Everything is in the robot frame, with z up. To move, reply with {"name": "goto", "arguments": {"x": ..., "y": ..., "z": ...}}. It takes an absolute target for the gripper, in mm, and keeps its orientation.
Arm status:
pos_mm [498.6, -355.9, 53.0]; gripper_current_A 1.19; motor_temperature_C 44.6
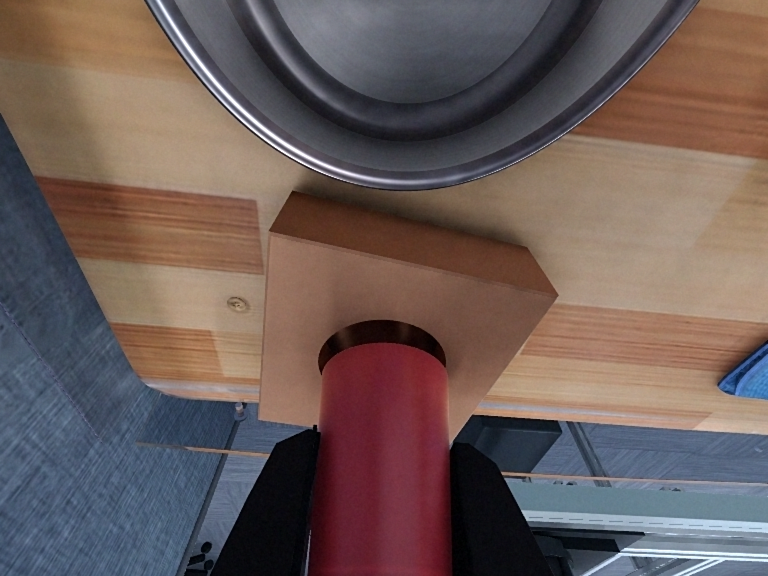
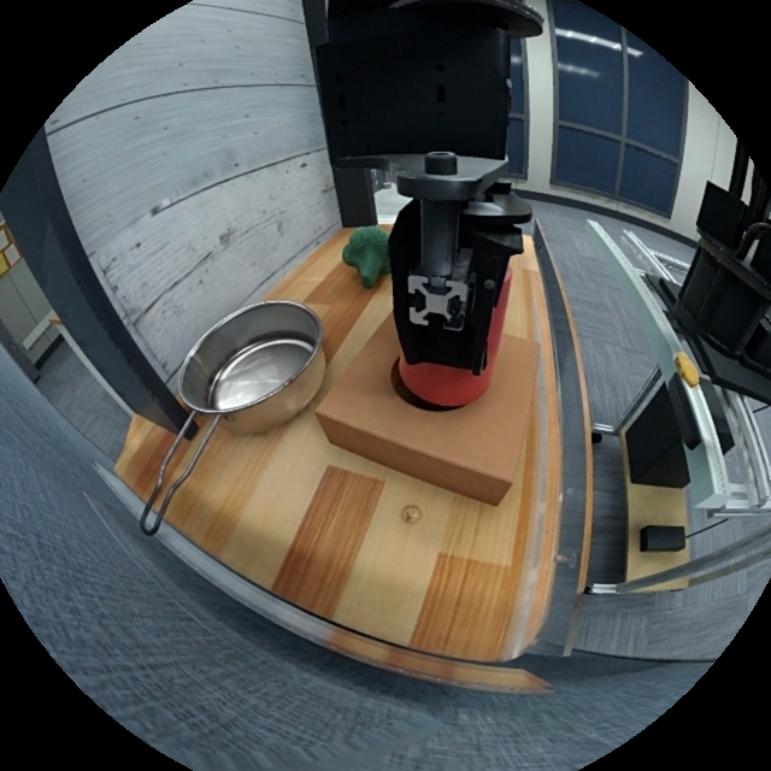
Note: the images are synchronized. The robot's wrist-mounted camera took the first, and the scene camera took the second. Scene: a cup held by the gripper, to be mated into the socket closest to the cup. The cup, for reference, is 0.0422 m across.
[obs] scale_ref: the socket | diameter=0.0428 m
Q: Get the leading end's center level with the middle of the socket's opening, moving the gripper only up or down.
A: {"name": "goto", "arguments": {"x": 498.6, "y": -355.9, "z": 50.0}}
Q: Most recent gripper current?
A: 1.19 A
